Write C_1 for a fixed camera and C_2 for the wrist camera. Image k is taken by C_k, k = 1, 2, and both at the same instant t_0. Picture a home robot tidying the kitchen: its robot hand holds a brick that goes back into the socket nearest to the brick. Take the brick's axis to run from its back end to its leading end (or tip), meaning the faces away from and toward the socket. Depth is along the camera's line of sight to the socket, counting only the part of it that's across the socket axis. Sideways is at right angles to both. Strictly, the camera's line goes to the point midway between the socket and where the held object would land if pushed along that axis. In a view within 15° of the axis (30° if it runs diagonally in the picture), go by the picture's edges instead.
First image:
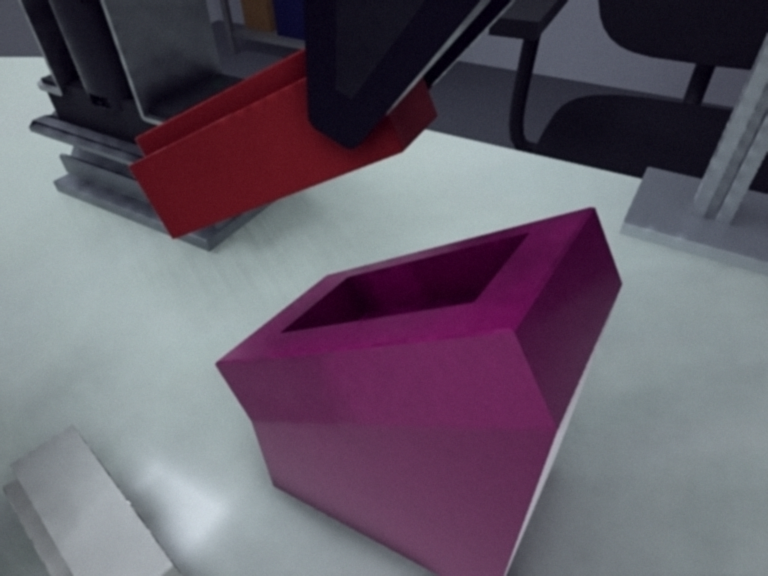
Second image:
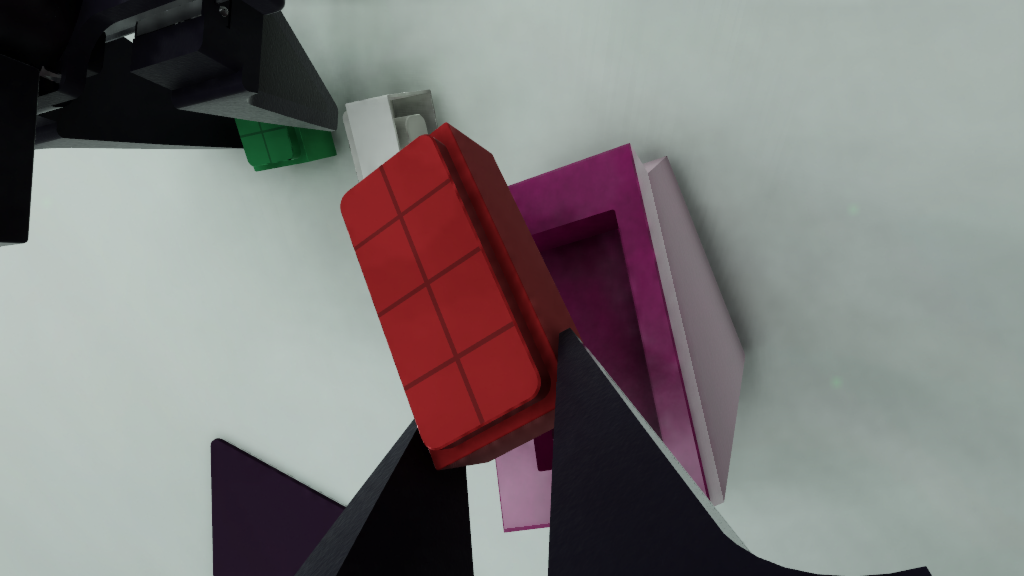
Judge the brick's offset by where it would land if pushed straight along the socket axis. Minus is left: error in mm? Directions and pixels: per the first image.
-8.2 mm
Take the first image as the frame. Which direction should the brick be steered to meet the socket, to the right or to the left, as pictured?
It should be steered to the right.
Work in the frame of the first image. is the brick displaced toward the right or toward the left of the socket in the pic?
toward the left
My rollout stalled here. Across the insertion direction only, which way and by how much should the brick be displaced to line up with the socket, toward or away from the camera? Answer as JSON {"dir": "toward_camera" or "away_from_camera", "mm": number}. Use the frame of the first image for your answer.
{"dir": "away_from_camera", "mm": 3.0}
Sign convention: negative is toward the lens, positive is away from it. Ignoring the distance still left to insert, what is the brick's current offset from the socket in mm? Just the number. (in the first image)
-3.0
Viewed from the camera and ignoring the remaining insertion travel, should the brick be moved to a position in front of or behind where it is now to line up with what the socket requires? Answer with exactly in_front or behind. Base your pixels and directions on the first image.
behind
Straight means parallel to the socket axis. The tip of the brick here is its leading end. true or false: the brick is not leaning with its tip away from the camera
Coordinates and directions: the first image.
false
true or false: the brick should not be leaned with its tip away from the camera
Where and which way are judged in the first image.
true
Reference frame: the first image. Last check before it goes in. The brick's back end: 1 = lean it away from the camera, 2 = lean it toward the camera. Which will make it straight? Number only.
1
